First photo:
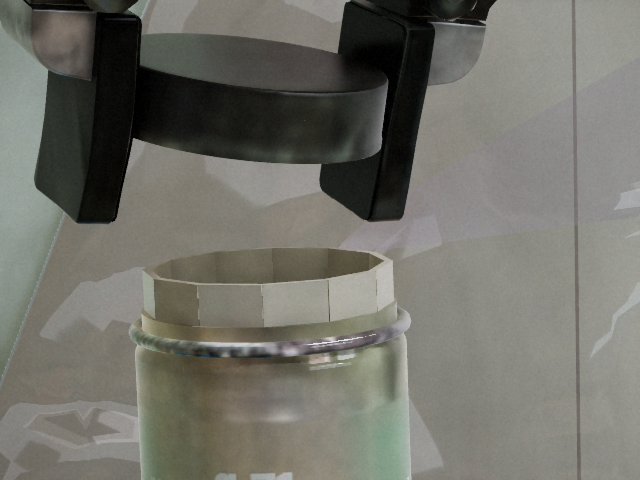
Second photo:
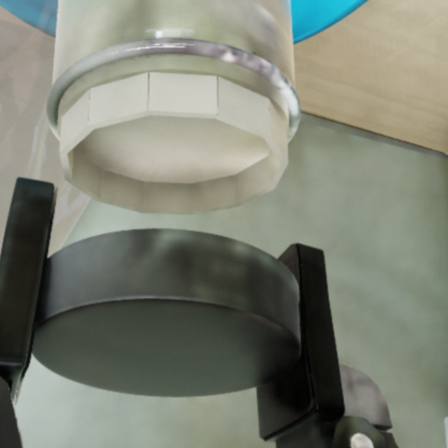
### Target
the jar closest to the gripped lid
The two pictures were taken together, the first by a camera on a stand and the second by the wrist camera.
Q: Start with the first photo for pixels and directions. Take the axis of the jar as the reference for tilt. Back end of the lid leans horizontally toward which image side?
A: Right

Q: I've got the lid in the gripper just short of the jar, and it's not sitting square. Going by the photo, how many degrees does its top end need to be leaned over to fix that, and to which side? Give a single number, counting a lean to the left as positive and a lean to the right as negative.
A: 9°

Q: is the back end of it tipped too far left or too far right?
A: right

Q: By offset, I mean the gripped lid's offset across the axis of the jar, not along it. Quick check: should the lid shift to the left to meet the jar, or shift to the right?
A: It should shift to the right.

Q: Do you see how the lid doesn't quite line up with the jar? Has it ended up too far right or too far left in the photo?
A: It's ended up too far left.

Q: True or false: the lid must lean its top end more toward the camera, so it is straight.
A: False

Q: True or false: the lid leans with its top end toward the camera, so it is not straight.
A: True

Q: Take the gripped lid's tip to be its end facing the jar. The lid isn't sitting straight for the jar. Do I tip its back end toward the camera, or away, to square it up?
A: Away

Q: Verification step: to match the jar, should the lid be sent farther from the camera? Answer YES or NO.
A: NO

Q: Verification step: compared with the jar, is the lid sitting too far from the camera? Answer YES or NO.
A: YES
